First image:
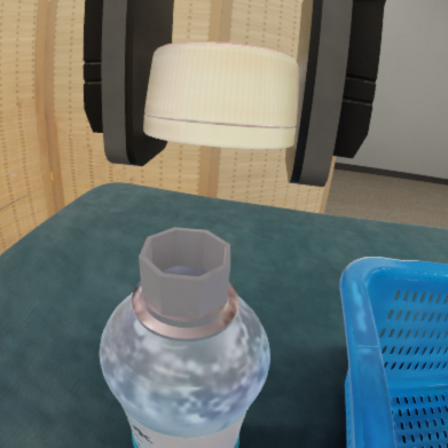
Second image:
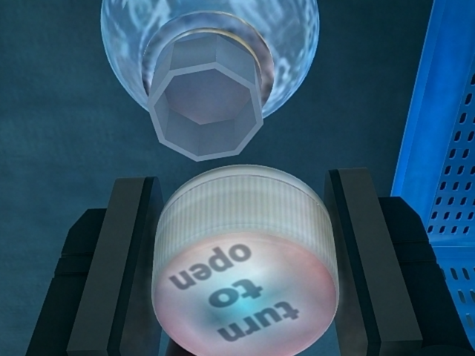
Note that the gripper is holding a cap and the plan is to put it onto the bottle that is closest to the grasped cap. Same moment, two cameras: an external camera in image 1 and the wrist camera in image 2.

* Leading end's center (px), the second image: [244, 238]
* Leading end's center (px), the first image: [219, 135]
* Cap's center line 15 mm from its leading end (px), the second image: [245, 298]
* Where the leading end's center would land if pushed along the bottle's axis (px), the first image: [209, 267]
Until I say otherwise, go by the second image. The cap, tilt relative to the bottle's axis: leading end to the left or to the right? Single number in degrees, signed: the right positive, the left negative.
1
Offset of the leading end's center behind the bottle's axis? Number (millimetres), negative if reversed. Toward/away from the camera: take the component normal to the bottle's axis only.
5.1
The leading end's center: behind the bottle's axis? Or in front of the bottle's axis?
Behind
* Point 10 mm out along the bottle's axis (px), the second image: [204, 140]
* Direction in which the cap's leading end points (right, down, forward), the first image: [-0.08, 0.97, 0.24]
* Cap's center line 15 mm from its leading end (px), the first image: [225, 62]
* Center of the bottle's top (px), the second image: [205, 114]
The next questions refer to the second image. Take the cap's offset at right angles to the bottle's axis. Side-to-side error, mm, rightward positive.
7.9 mm
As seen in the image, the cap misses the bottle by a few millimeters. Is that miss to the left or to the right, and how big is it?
To the right, 7.9 mm
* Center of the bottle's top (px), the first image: [186, 250]
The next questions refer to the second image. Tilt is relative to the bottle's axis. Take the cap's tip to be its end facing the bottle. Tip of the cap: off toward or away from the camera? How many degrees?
Away, 6°
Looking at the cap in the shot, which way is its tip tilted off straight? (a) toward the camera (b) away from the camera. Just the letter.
b
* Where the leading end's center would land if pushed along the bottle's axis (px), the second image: [241, 134]
